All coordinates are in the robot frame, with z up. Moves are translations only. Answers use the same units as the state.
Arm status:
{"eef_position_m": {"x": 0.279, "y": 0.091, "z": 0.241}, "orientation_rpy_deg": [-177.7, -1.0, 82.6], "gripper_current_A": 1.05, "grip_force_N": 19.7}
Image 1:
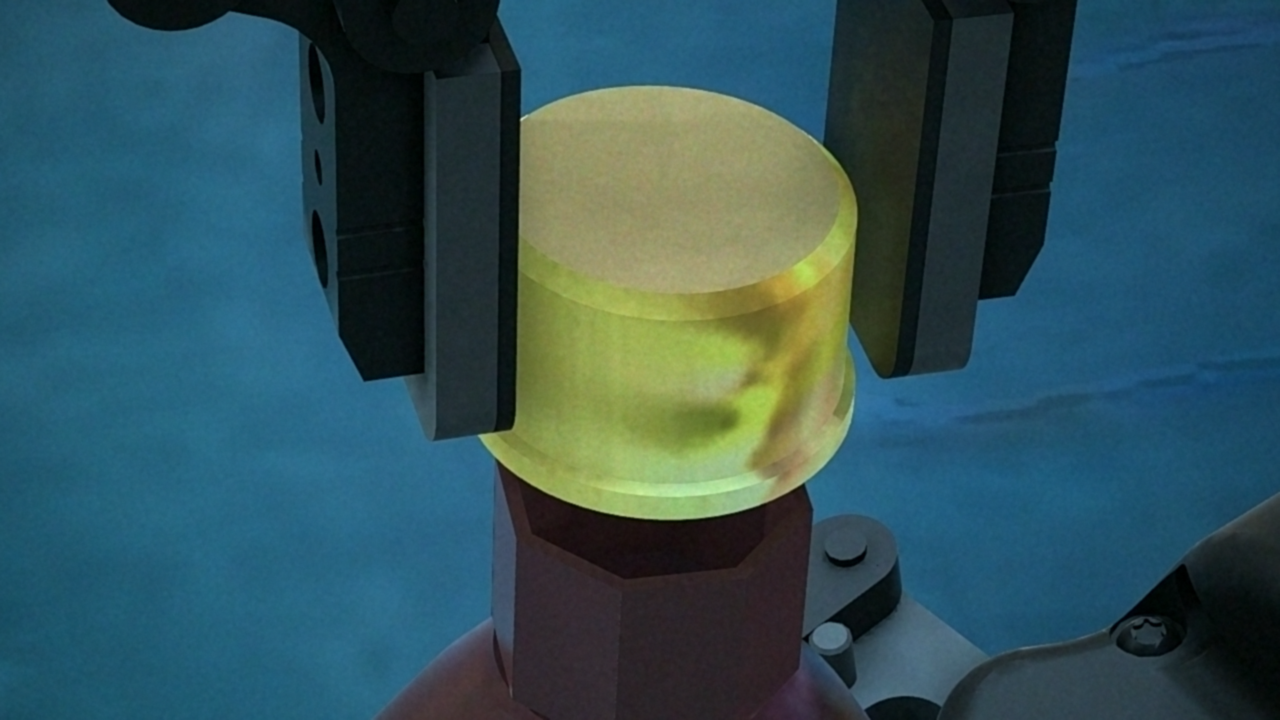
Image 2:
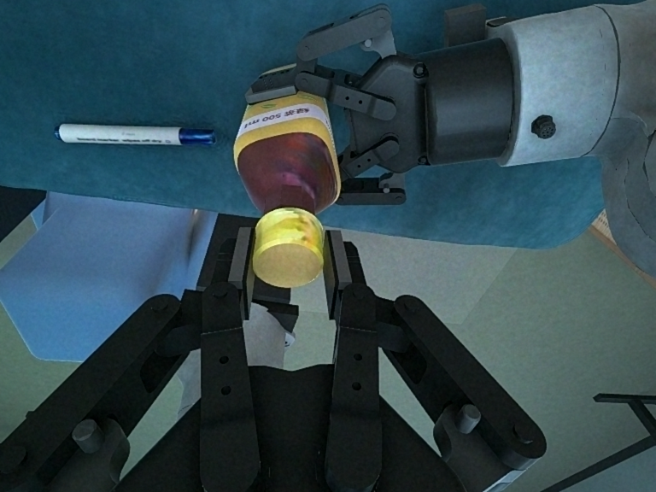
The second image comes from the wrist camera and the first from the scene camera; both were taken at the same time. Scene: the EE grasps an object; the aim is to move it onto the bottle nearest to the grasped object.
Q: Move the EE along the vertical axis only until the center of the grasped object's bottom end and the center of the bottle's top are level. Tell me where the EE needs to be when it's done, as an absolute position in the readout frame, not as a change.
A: {"x": 0.279, "y": 0.091, "z": 0.233}
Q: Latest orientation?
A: [-177.7, -1.0, 82.6]
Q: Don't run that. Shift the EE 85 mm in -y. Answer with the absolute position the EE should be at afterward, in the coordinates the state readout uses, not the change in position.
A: {"x": 0.279, "y": 0.006, "z": 0.241}
